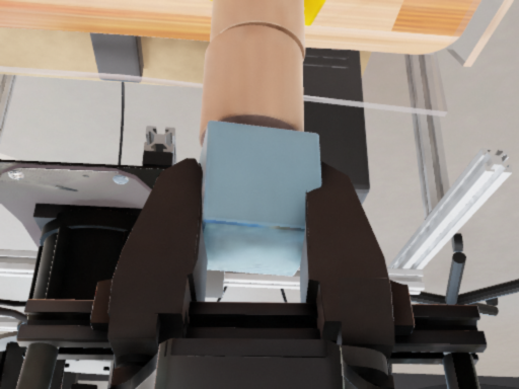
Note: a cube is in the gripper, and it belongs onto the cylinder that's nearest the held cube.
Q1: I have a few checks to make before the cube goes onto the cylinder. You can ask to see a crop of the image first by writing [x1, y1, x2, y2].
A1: [150, 80, 360, 290]
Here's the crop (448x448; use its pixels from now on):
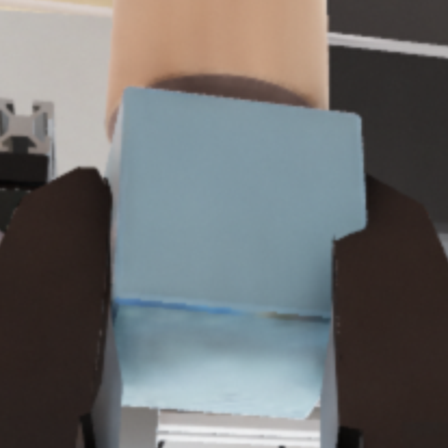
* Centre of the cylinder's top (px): x=217, y=137
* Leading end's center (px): x=220, y=163
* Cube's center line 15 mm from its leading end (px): x=219, y=265
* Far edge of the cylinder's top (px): x=215, y=193
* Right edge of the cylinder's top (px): x=330, y=140
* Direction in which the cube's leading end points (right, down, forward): [0.01, -0.87, 0.48]
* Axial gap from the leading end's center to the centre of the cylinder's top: 3.4 mm
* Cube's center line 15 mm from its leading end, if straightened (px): x=218, y=267
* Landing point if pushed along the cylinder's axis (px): x=221, y=140
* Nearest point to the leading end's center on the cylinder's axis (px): x=216, y=159
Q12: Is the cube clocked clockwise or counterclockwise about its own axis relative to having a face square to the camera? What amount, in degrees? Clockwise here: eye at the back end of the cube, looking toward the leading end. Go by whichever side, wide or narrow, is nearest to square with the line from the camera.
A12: 11° clockwise
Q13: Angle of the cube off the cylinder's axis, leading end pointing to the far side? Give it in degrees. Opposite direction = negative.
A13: 2
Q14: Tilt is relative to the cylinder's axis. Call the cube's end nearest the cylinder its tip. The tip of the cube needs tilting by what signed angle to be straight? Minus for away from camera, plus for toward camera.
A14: +2°
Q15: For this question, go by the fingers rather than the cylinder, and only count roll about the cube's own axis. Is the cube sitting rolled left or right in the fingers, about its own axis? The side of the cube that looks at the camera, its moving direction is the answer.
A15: Right
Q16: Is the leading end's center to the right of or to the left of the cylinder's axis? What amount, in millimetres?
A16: 0.5 mm right
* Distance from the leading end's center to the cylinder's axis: 1.0 mm
